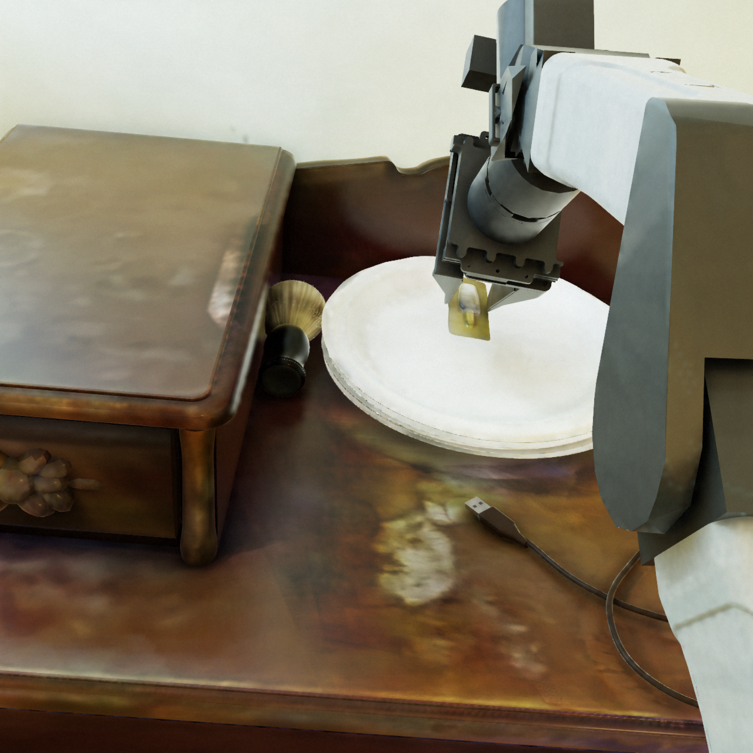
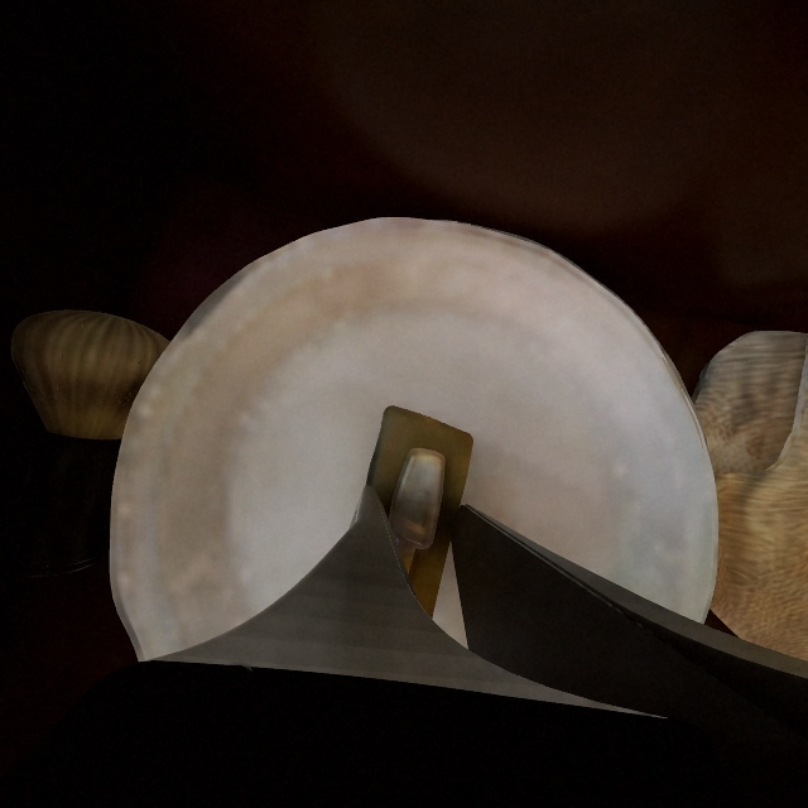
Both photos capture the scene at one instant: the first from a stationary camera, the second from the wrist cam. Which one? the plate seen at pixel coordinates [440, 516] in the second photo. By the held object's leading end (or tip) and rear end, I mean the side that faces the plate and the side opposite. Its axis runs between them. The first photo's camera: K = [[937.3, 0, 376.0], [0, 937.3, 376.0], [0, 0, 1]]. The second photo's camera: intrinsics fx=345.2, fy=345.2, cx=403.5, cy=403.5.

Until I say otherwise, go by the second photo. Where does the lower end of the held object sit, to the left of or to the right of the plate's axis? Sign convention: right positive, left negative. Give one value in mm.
-16.8

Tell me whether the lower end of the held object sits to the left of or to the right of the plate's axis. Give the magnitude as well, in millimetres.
left, 16.8 mm

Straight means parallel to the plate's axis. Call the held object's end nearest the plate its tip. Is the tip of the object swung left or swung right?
It's swung left.

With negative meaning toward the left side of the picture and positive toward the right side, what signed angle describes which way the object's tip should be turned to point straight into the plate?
+5°

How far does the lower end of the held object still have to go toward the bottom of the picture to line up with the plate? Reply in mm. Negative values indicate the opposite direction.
4.9

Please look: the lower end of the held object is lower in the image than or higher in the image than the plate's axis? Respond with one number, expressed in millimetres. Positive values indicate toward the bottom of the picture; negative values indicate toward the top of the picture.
-4.9

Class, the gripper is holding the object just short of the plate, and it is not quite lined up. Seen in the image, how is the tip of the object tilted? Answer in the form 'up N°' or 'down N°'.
up 10°

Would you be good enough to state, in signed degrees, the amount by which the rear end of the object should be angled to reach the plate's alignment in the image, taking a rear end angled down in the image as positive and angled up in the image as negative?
-10°

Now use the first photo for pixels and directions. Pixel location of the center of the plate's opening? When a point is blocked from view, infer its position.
[484, 337]

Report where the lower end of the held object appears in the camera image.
[466, 306]

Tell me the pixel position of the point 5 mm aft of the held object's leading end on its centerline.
[468, 301]

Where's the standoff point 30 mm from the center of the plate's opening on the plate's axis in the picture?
[490, 304]

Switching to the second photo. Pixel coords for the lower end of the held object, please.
[407, 519]

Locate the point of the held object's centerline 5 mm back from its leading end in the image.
[410, 525]

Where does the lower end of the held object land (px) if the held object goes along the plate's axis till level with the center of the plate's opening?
[400, 505]

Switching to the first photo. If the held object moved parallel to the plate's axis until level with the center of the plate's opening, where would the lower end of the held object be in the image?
[462, 335]

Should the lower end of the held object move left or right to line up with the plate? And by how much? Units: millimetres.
right, 17.5 mm

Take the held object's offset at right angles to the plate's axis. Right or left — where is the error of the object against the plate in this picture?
Left
